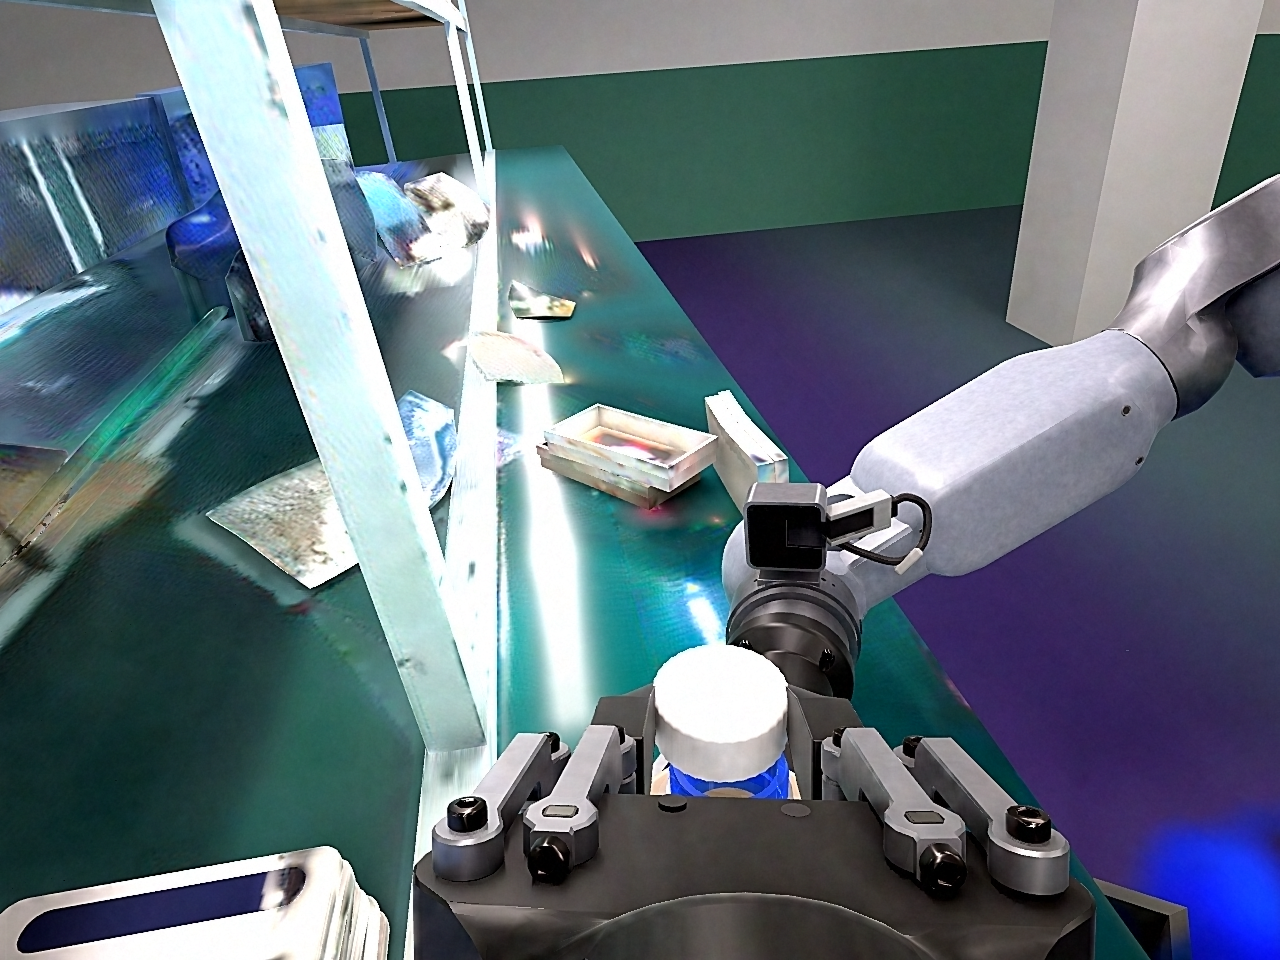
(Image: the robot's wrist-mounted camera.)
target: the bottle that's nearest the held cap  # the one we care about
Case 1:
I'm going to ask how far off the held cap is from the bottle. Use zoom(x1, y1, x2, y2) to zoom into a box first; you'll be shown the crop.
zoom(590, 620, 840, 870)
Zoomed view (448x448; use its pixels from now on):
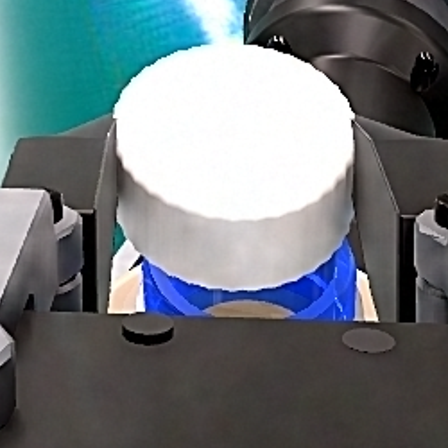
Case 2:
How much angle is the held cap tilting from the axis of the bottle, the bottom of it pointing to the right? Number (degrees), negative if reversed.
-2
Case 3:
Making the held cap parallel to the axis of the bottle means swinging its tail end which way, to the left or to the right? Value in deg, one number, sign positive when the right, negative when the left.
-2
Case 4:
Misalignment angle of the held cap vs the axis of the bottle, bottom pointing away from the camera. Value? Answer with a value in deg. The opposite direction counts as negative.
1
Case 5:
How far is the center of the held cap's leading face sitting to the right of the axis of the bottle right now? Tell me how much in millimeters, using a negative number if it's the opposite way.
-2
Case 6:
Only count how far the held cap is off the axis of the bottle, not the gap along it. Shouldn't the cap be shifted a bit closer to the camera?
Yes
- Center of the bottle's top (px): (248,251)
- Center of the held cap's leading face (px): (232,195)
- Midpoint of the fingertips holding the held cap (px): (232,131)
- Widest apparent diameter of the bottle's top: 204 px
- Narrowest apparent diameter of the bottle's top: 157 px
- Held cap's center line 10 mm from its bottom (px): (233,146)
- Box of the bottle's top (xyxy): [147, 176, 351, 334]
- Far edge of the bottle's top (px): (246,176)
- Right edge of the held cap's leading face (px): (354,199)
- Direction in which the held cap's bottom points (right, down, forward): [0.04, 0.87, 0.48]
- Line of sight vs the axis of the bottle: 43°
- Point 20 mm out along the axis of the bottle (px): (246,150)
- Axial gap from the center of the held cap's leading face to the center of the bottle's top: 3 mm
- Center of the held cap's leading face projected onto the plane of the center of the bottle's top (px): (232,207)
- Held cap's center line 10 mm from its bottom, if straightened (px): (231,146)
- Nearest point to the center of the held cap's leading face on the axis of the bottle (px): (248,239)
